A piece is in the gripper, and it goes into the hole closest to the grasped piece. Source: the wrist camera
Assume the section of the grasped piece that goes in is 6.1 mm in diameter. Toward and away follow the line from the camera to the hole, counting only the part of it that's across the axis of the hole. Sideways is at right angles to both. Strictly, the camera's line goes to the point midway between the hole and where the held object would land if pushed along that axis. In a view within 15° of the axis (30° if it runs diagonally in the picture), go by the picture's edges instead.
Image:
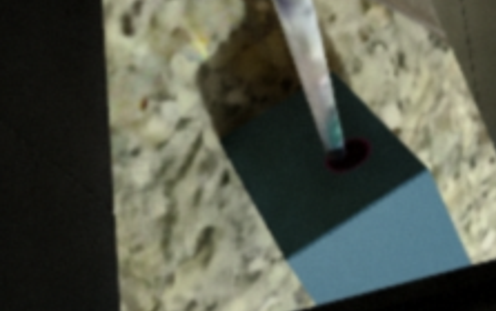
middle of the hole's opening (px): [348, 154]
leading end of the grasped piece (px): [337, 156]
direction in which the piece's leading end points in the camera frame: [0.12, 0.64, 0.75]
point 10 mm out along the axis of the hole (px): [332, 124]
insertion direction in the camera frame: [0.33, 0.72, 0.61]
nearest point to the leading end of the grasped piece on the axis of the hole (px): [346, 152]
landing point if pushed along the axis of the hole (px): [338, 158]
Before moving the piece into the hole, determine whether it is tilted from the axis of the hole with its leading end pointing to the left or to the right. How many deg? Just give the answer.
left, 8 degrees
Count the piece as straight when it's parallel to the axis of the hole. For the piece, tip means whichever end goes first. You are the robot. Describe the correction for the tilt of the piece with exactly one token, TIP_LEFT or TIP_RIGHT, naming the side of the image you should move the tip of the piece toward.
TIP_RIGHT
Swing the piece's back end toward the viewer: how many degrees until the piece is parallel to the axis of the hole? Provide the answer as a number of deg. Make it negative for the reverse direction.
-13
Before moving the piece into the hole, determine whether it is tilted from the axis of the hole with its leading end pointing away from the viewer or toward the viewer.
away
